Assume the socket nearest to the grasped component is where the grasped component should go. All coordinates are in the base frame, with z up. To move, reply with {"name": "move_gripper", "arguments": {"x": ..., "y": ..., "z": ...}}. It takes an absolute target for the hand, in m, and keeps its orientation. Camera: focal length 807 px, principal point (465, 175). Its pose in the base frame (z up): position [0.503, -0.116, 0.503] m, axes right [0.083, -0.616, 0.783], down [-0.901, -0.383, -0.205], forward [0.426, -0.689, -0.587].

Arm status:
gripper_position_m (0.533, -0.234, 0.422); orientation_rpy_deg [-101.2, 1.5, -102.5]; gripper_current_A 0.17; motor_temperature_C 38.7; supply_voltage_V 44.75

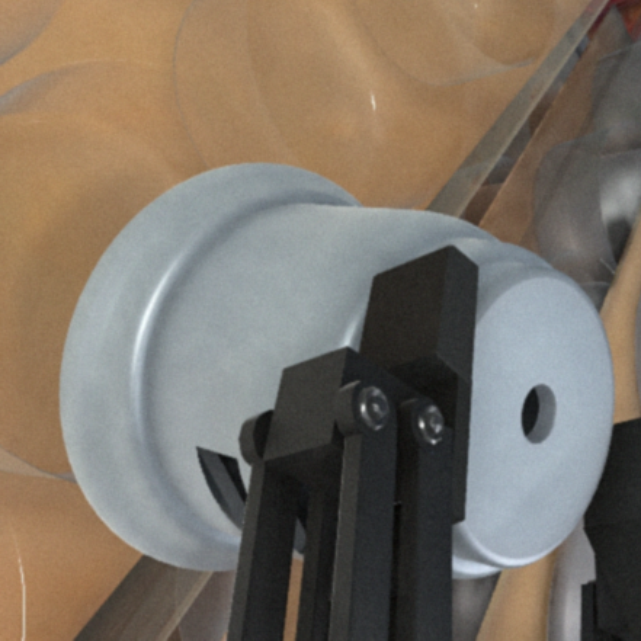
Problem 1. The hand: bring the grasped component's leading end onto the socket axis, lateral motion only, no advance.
{"name": "move_gripper", "arguments": {"x": 0.552, "y": -0.212, "z": 0.422}}
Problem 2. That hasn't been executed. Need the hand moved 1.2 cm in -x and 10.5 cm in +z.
{"name": "move_gripper", "arguments": {"x": 0.521, "y": -0.234, "z": 0.527}}
